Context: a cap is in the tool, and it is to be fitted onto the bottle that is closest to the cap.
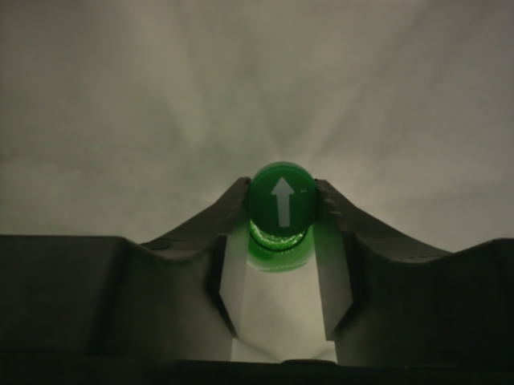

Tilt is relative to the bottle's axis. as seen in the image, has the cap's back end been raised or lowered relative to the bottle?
it's been lowered.
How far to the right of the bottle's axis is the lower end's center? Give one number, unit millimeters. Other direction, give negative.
2.0
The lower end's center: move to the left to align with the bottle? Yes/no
yes
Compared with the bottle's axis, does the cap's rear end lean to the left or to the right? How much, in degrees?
0°
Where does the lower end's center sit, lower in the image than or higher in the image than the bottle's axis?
higher
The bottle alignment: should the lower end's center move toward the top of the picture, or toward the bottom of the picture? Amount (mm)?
down, 8.6 mm
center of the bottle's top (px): (277, 218)
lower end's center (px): (282, 196)
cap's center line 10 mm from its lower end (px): (283, 201)
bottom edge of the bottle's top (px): (278, 246)
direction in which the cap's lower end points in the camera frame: [0.05, -0.20, 0.98]
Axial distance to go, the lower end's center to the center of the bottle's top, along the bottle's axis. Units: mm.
Hard to tell when looking along the axis: probably 0 to 15 mm. A side view would help.
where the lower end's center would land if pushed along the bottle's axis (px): (282, 198)
